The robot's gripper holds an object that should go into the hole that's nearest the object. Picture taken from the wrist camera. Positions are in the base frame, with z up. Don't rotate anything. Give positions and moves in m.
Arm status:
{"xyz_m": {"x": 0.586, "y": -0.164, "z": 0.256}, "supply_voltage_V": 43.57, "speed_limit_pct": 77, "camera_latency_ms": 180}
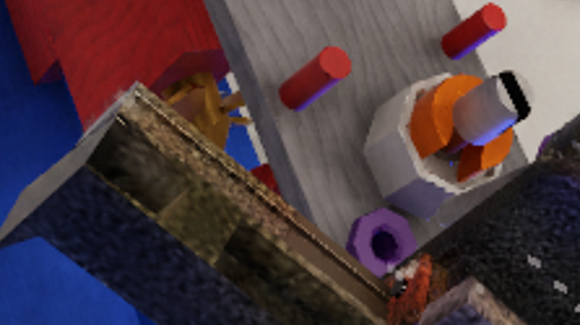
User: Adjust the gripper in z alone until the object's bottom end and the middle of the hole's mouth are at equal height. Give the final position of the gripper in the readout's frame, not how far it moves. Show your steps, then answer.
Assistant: Now at {"x": 0.586, "y": -0.164, "z": 0.256}
Move by {"x": 0.000, "y": 0.000, "z": -0.028}
x: 0.586 + 0.000 = 0.586
y: -0.164 + 0.000 = -0.164
z: 0.256 - 0.028 = 0.228
=> {"x": 0.586, "y": -0.164, "z": 0.228}
